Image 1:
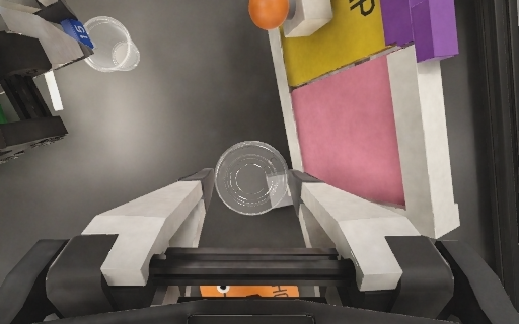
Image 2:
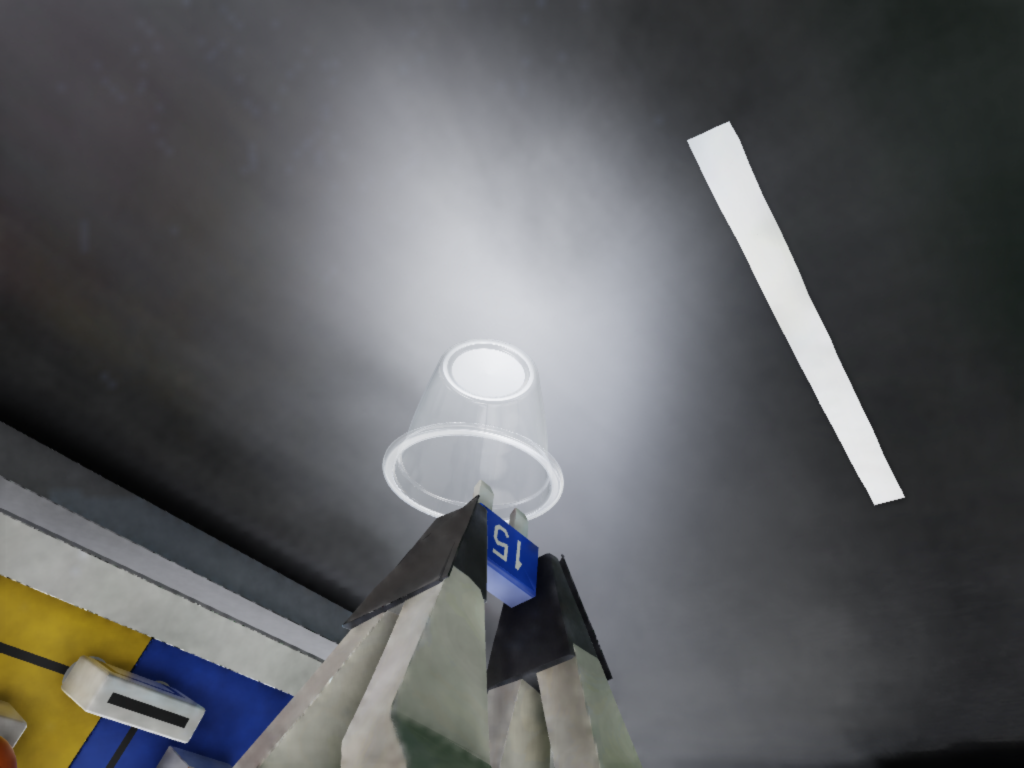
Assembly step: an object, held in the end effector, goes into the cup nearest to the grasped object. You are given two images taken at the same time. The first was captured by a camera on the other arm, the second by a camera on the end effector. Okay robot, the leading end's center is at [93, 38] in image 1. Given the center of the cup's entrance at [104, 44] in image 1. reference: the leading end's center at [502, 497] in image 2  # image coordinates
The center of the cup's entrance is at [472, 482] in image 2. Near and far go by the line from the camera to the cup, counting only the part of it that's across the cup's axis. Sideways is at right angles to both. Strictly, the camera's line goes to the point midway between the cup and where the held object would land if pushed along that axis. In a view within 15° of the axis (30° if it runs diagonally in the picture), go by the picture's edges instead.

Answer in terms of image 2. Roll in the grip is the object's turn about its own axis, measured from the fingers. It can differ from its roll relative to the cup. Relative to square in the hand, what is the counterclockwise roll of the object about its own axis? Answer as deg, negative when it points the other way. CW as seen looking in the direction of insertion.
0.8
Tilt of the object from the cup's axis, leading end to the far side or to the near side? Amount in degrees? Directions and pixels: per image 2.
11.7° to the far side
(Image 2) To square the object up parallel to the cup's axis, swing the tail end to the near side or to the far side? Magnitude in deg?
11.7° to the far side
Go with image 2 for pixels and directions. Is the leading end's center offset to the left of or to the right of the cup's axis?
Right
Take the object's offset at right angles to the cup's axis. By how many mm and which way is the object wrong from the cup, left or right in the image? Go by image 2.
7.7 mm right
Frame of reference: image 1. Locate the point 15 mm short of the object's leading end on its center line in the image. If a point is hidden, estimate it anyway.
[79, 35]
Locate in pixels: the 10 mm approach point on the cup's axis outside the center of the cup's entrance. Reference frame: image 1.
[96, 40]
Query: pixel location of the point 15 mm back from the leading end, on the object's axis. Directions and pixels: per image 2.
[496, 548]
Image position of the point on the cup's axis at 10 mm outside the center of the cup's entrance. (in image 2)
[466, 519]
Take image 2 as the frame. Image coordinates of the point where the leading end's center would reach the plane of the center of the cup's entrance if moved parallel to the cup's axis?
[504, 485]
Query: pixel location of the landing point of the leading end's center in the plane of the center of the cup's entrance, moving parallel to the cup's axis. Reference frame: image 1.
[95, 39]
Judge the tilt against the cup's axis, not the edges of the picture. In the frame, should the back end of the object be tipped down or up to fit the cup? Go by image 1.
up
